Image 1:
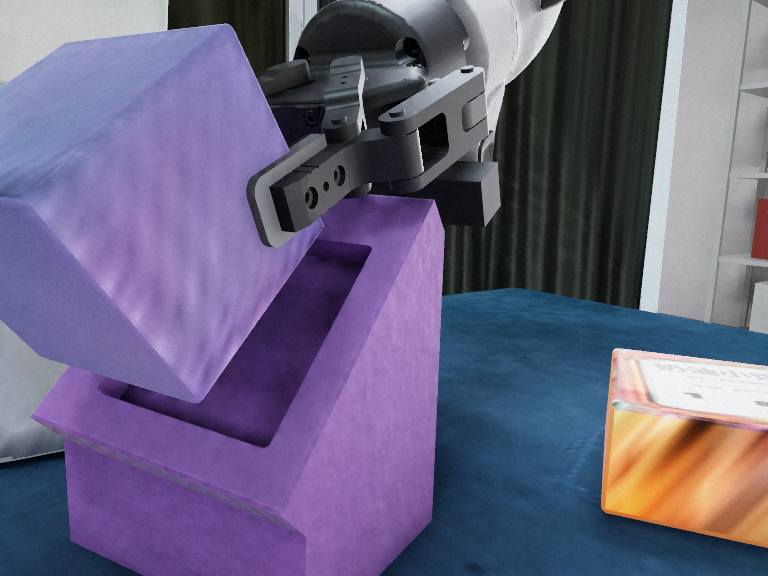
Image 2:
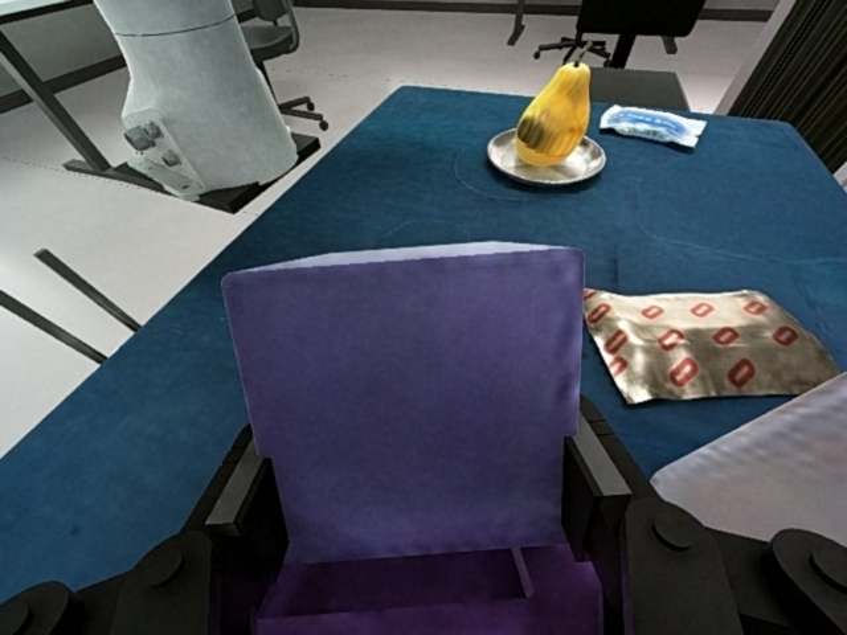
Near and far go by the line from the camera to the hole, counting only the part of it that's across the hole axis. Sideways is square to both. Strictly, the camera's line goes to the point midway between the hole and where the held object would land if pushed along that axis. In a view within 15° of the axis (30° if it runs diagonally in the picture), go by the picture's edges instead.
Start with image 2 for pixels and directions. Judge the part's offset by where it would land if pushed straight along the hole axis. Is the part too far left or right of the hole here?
right
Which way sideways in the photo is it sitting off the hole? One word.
right
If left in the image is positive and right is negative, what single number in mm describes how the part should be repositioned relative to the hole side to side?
+11.6 mm
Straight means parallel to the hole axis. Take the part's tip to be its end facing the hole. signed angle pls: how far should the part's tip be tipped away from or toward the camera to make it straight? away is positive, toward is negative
-5.9°
